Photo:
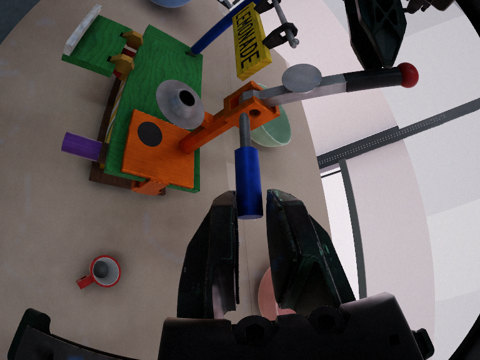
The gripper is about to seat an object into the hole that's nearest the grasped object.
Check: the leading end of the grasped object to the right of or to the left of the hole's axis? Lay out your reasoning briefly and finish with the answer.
Leading end at (243, 114), hole at (254, 113)
Gap along the axis ≈ 6.9 mm
Pushed straight in, it lands at (243, 104)
Its miss has a component of 10.4 px to the left
Scale that way ≈ 1.66 px/mm
Offset = 10.4 / 1.66 = 6.3 mm
Answer: Left

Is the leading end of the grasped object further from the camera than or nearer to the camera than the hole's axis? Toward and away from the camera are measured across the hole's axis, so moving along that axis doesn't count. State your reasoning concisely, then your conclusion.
Leading end at (243, 114), hole at (254, 113)
Gap along the axis ≈ 6.9 mm
Pushed straight in, it lands at (243, 104)
Its miss has a component of 9.4 px nearer to the camera
Scale that way ≈ 1.01 px/mm
Offset = 9.4 / 1.01 = 9.3 mm
Answer: Nearer

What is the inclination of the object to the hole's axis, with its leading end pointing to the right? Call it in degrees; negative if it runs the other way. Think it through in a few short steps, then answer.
Leading end at (243, 114)
50 mm back along its center line: (249, 200)
If it were straight, that would be at (250, 200)
The difference has a component of 1.7 px to the left
At about 2.1 px/mm, that's 1.7 / 2.1 = 0.8 mm
Its back end leans asin(0.8 / 50) = 1° that way, so its leading end points to the right
Answer: 1

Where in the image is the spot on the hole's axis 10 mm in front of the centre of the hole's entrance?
(255, 126)

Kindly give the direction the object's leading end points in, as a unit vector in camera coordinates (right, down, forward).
[-0.04, -0.94, 0.34]

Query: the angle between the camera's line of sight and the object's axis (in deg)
53

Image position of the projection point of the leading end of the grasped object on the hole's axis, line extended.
(255, 122)
